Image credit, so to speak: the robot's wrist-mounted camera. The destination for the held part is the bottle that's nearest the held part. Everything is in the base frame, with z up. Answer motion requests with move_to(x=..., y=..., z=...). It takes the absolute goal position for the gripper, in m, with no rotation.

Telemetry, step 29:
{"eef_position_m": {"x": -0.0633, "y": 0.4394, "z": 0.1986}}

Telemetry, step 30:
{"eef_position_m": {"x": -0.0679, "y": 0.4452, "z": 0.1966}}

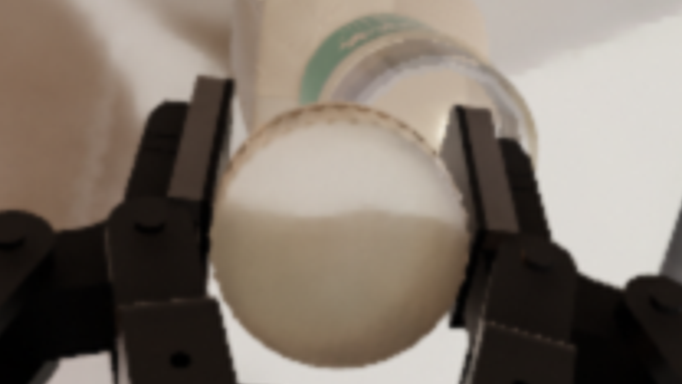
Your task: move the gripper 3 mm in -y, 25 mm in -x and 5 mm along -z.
move_to(x=-0.0929, y=0.4422, z=0.1916)
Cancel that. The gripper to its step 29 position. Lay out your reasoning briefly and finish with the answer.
Now at {"x": -0.0679, "y": 0.4452, "z": 0.1966}
Move by {"x": 0.0046, "y": -0.0058, "z": 0.0020}
x: -0.0679 + 0.0046 = -0.0633
y: 0.4452 - 0.0058 = 0.4394
z: 0.1966 + 0.0020 = 0.1986
Final answer: move_to(x=-0.0633, y=0.4394, z=0.1986)
